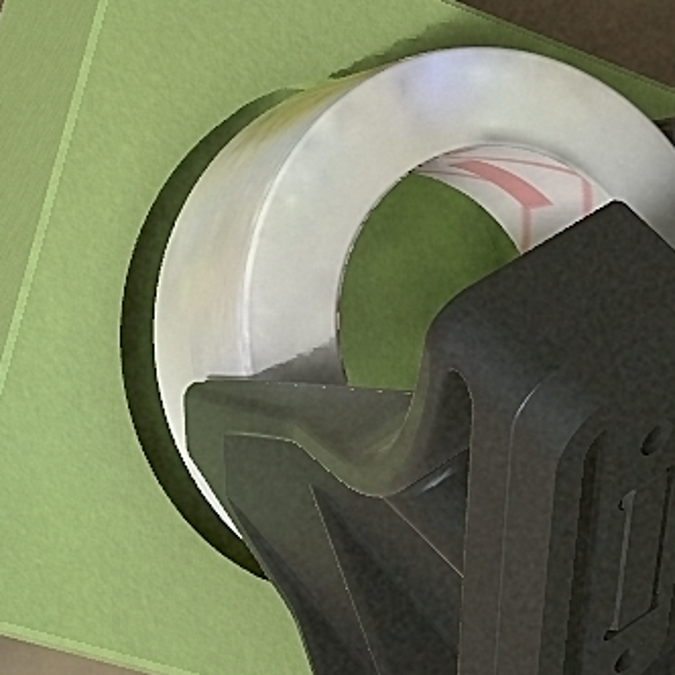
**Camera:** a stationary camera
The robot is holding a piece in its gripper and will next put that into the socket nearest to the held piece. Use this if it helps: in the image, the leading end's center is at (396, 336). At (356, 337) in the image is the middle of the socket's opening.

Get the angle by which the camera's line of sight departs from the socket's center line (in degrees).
29°
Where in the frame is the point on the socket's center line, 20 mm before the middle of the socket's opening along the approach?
(434, 336)
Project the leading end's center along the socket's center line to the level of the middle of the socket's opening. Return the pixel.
(358, 337)
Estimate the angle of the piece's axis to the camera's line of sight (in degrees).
27°
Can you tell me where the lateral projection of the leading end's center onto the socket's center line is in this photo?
(394, 336)
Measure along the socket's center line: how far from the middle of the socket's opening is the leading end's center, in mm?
10.0 mm
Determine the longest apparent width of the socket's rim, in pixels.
520 px
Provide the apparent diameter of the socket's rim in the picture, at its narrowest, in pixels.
453 px
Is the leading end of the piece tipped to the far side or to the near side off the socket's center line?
Far side
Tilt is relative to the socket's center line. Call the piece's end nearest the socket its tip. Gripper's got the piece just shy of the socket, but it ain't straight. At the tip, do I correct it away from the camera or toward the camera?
Toward
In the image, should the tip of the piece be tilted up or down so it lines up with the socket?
up
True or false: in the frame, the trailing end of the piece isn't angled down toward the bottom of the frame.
True
